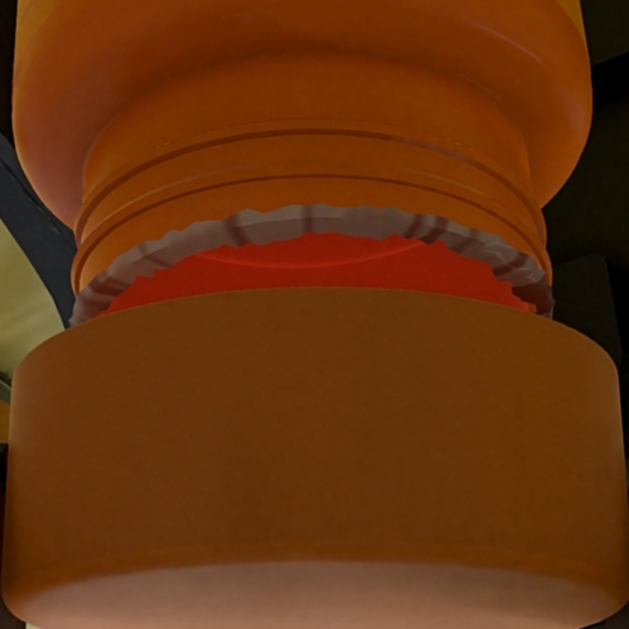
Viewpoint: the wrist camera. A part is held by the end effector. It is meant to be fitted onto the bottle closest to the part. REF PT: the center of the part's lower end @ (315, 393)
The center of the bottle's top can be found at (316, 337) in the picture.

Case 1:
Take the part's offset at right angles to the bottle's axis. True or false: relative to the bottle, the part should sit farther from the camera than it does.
False
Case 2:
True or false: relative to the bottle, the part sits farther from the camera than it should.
True
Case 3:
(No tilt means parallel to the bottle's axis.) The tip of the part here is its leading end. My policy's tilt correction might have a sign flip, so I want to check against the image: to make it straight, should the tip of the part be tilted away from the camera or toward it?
The tip should be tilted away from the camera.
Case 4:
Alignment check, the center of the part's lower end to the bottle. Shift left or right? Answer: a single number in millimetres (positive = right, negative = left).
0.3
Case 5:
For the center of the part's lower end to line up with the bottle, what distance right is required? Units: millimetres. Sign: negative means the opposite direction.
0.3
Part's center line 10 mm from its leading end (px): (316, 510)
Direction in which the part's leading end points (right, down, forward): [-0.01, -0.93, 0.37]
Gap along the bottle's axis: 3.7 mm
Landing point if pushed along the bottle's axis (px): (313, 353)
